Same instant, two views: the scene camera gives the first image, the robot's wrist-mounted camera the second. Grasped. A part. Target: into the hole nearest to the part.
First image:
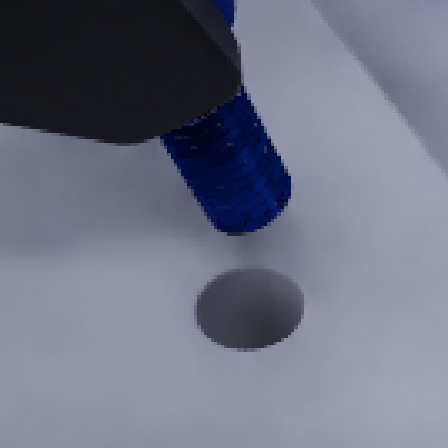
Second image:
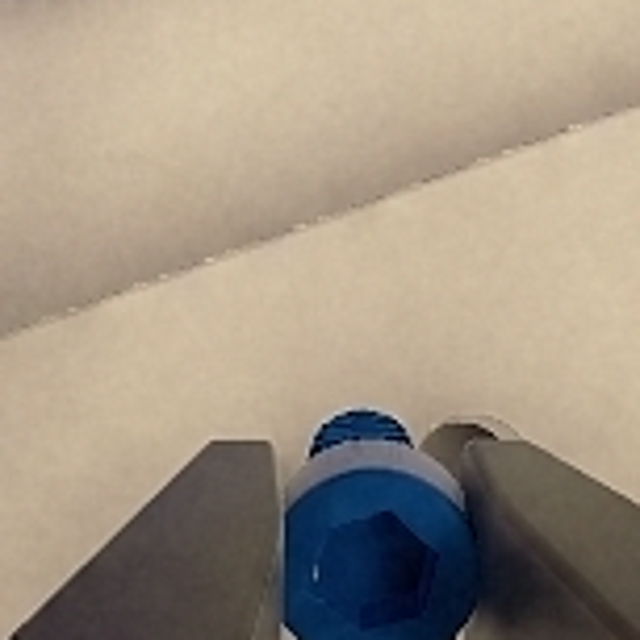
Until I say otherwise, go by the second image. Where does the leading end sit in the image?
(362, 460)
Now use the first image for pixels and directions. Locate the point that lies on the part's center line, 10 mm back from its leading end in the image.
(207, 121)
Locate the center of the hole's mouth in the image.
(250, 305)
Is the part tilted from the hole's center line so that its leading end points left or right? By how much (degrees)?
Right, 15°
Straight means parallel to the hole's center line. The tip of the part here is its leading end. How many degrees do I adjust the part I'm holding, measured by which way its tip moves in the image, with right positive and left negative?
-15°
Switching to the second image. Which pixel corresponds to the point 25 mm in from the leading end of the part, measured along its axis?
(375, 558)
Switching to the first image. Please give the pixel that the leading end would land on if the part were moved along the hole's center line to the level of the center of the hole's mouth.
(254, 232)
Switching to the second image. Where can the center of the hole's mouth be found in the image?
(473, 473)
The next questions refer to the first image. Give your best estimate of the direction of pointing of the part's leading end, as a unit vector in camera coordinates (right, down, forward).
[0.26, 0.56, 0.79]
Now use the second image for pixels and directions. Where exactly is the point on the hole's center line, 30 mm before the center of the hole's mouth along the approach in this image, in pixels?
(510, 469)
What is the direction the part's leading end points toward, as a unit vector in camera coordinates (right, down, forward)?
[0.09, -0.11, 0.99]
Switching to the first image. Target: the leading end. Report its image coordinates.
(249, 198)
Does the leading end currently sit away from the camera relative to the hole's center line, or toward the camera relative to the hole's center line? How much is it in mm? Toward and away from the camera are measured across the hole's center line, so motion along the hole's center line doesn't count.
Away, 8.5 mm
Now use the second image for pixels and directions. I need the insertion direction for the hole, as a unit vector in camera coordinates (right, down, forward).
[0.12, 0.14, 0.98]
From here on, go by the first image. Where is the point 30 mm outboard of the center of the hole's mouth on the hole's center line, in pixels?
(208, 32)
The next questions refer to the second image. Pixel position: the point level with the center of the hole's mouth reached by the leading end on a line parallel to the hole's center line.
(361, 461)
